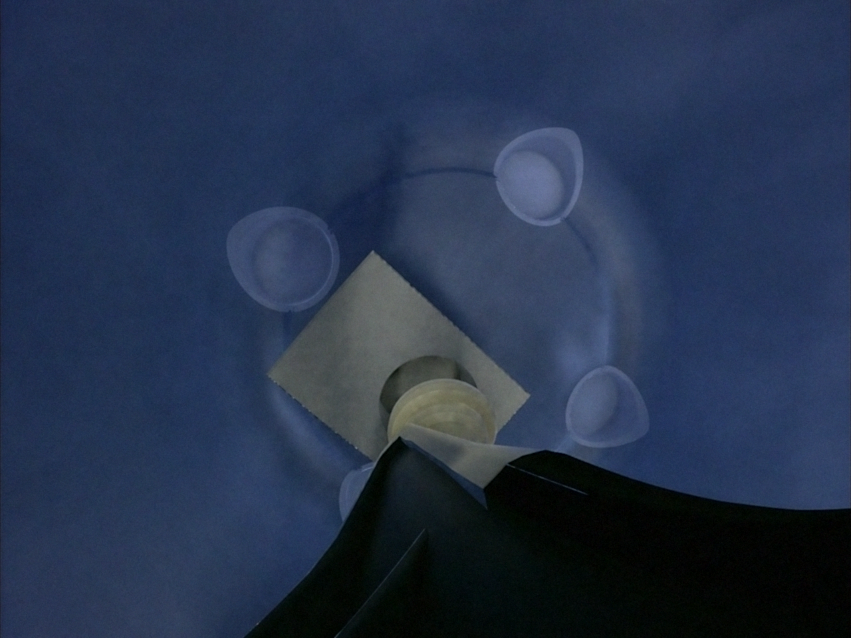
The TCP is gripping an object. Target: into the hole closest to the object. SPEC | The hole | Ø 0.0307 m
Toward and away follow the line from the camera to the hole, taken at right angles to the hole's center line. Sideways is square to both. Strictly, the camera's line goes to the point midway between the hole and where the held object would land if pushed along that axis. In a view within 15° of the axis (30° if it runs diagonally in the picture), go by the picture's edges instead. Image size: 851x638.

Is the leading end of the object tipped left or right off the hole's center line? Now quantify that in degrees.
right, 8 degrees
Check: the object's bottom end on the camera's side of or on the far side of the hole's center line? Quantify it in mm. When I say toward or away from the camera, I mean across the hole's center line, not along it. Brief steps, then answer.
Leading end at [441, 426], hole at [430, 405]
Gap along the axis ≈ 21.5 mm
Pushed straight in, it lands at [428, 400]
Its miss has a component of 5.4 px towards the camera
Scale that way ≈ 3.12 px/mm
Offset = 5.4 / 3.12 = 1.7 mm
Answer: camera's side, 1.7 mm
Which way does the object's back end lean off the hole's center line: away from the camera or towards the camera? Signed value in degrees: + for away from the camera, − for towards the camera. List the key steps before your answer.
If it were straight, the object would be seen about 24° from end-on
It's seen about 30° from end-on
Its back end leans 30 - 24 = 6° away from the camera, so its leading end points towards the camera
Answer: 6
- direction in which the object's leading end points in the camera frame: [-0.05, -0.22, 0.97]
